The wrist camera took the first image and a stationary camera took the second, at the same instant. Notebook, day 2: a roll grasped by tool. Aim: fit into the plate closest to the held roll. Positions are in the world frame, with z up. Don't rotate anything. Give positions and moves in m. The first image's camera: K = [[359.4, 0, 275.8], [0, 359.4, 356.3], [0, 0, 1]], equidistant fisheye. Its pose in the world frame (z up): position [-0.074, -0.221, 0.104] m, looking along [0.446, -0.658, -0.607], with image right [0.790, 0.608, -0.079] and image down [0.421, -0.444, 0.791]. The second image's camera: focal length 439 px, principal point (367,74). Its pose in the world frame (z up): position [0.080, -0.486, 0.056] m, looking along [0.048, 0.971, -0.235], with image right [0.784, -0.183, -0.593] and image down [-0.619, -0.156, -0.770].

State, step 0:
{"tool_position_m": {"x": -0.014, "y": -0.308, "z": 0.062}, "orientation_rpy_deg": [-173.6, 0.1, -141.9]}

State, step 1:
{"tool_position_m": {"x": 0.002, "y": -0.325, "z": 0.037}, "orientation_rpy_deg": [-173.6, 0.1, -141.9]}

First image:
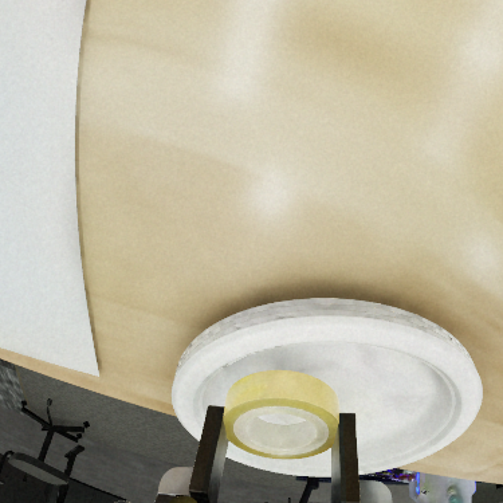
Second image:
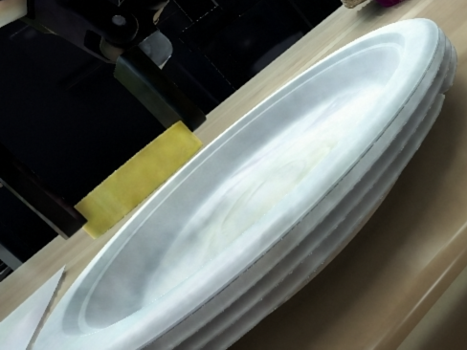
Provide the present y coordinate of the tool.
-0.325
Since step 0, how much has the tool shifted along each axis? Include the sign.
{"x": 0.016, "y": -0.017, "z": -0.025}
